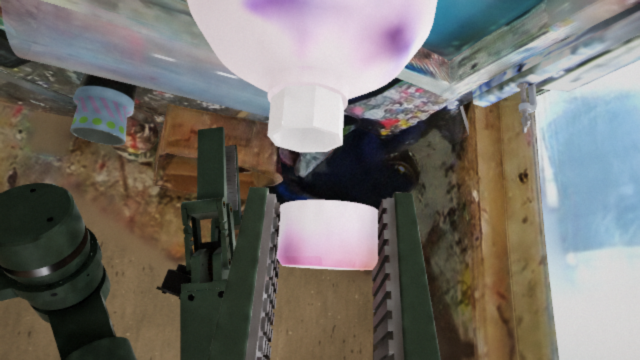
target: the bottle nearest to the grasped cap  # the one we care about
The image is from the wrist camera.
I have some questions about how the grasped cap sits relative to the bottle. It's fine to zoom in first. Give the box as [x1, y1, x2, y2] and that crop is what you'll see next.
[190, 100, 440, 350]
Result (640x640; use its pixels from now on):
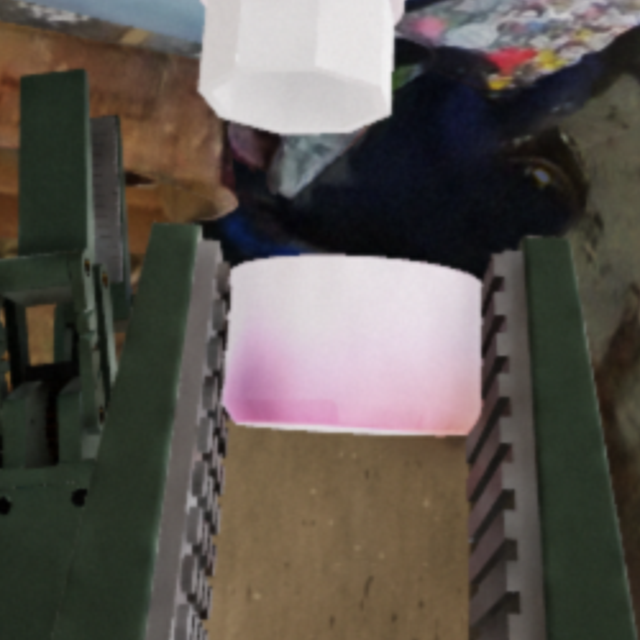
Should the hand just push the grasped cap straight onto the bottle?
Not yet. Shift the grasped cap 7.9 mm left. Then push it straight on.
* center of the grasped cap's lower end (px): (356, 281)
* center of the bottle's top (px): (295, 102)
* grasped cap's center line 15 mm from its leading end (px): (350, 420)
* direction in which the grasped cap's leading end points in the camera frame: [0.05, -0.96, 0.26]
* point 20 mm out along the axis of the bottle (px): (284, 271)
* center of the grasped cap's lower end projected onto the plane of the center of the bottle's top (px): (364, 105)
